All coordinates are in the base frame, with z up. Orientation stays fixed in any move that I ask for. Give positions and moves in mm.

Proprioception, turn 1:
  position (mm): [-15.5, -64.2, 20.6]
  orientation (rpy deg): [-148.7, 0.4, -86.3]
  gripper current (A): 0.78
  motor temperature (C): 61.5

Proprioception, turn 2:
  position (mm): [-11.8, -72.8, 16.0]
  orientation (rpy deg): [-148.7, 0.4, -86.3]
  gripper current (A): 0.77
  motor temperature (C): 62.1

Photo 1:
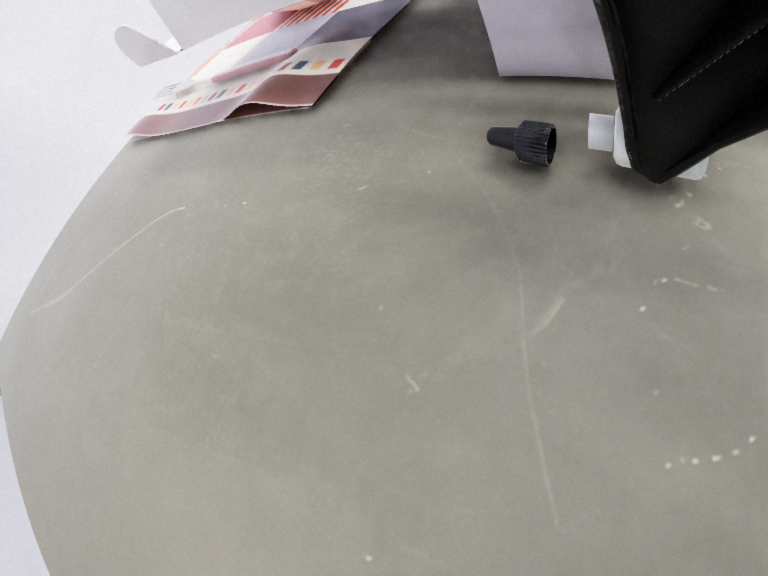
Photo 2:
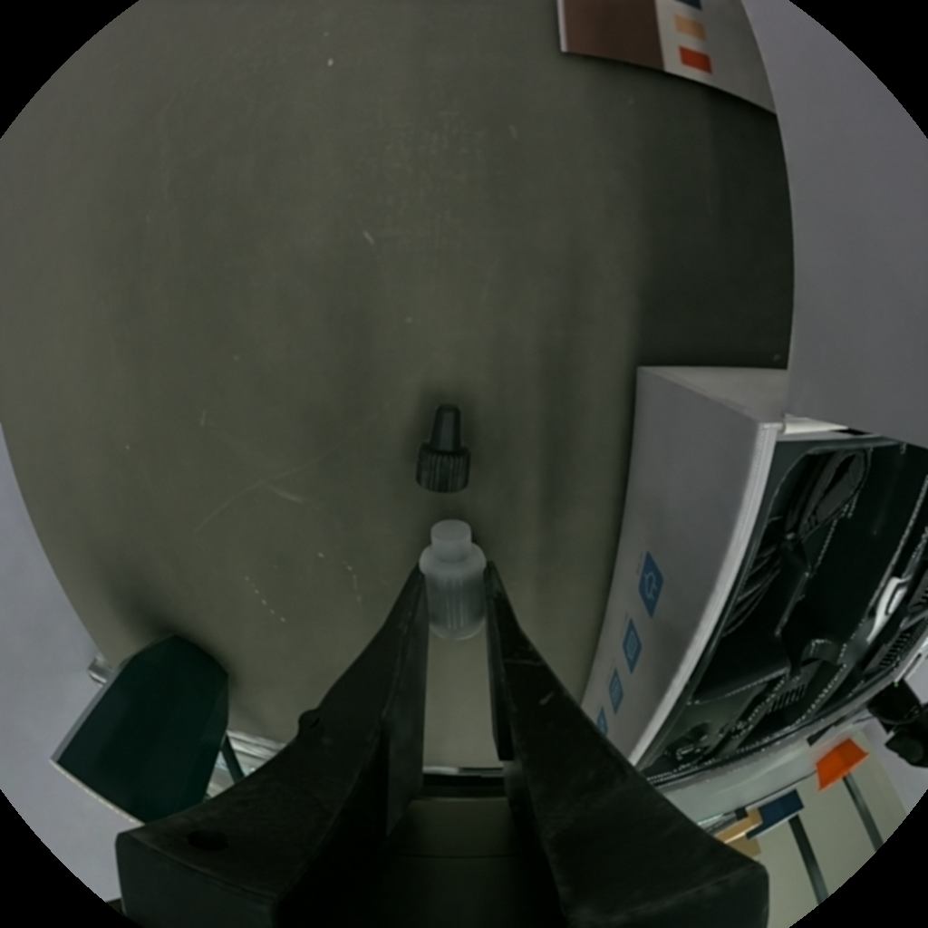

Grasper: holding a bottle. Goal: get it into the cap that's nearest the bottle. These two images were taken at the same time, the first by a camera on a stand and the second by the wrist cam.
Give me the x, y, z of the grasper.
[-11.8, -72.8, 16.0]
